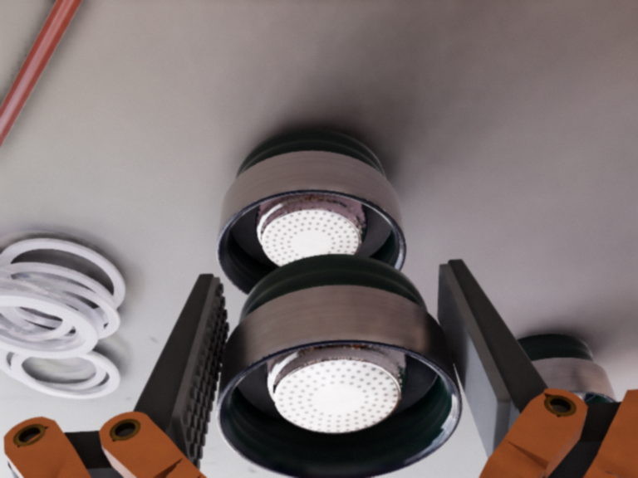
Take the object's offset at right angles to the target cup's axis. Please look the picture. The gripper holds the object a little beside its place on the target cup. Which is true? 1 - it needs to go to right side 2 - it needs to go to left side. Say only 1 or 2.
2

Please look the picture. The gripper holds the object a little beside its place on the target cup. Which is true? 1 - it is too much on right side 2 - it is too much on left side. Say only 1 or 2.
1

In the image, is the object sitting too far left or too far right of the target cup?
Right

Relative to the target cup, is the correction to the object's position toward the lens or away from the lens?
Away from the lens

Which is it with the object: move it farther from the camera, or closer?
Move it farther from the camera, 1.6 mm.

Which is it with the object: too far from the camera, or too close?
Too close to the camera, 1.6 mm.

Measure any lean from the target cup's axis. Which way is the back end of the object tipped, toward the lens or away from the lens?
Toward the lens

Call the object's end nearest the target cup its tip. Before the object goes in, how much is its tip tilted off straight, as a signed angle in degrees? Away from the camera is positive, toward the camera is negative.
+9°
